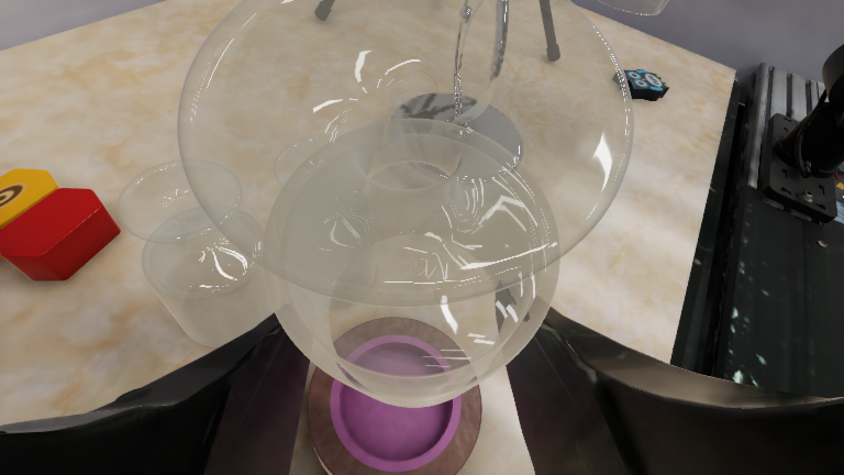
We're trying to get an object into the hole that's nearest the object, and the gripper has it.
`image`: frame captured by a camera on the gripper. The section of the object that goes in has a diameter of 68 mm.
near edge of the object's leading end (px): [385, 403]
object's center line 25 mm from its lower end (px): [413, 291]
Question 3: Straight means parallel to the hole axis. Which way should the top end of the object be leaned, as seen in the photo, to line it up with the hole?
Right
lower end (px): [414, 310]
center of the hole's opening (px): [397, 396]
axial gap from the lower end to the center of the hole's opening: 0.114 m
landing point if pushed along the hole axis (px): [389, 396]
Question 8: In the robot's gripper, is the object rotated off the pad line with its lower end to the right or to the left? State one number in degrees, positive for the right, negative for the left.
-1
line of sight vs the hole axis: 16 degrees
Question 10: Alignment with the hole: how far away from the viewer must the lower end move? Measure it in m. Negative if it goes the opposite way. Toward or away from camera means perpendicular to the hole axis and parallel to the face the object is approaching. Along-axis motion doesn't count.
0.001
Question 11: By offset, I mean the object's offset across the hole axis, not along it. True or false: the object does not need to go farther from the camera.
False
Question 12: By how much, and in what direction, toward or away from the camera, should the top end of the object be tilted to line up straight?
14° away from the camera
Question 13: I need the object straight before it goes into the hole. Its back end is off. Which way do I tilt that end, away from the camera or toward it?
Away from the camera.
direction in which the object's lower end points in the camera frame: [-0.01, 0.42, 0.91]
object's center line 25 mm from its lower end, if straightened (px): [424, 276]
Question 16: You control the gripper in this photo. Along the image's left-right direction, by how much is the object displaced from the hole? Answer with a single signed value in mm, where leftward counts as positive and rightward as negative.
+5 mm
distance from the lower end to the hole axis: 0.005 m
